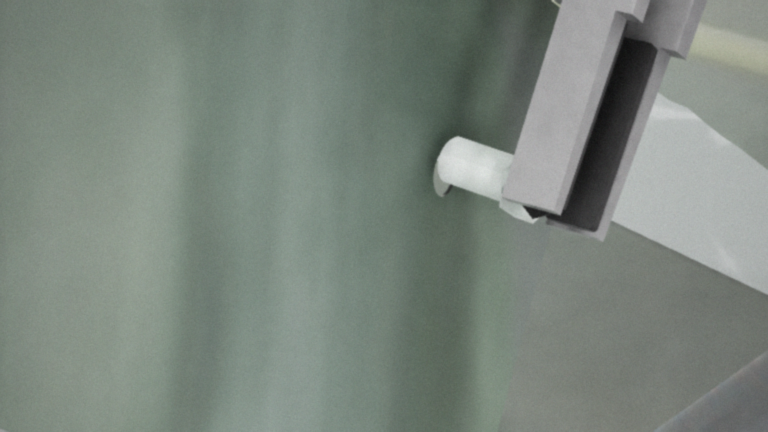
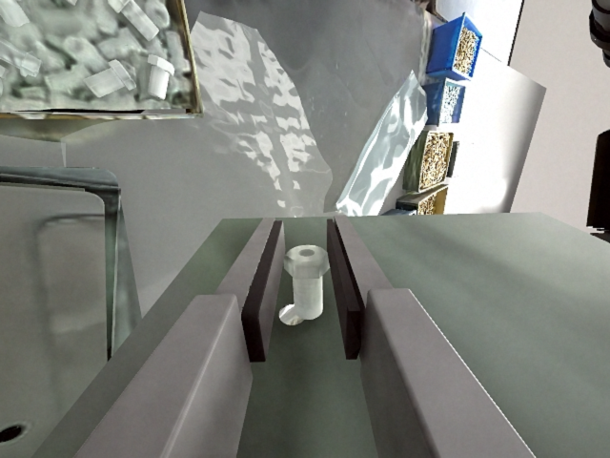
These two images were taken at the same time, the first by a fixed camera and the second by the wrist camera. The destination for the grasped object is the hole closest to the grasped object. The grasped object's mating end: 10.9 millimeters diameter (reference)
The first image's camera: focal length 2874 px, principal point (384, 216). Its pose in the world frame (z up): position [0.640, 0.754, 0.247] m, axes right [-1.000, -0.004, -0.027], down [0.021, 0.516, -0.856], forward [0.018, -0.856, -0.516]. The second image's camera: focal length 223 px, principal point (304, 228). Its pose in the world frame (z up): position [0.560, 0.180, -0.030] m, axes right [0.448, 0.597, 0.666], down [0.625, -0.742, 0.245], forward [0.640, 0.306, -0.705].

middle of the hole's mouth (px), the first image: (445, 172)
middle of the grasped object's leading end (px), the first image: (449, 158)
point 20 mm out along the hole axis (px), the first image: (521, 185)
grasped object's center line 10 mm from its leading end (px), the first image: (486, 171)
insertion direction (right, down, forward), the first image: [-0.86, -0.15, 0.48]
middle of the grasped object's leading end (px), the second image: (308, 310)
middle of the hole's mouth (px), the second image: (292, 313)
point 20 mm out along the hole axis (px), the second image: (289, 274)
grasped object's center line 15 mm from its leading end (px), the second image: (307, 277)
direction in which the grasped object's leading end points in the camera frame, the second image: [0.03, 0.94, 0.33]
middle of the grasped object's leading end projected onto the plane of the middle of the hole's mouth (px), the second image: (308, 317)
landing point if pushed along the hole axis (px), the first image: (435, 156)
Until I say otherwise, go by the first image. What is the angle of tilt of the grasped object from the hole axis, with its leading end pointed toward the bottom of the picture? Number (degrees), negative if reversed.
-9
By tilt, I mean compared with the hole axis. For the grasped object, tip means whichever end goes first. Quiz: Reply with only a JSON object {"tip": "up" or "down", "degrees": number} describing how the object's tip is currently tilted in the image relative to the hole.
{"tip": "up", "degrees": 9}
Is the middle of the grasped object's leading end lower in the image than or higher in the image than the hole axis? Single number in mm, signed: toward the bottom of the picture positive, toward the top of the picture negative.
-3.3
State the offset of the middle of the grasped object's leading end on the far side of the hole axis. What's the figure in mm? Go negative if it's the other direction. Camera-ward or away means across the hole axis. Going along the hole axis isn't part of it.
-5.9
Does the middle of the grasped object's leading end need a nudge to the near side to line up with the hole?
no
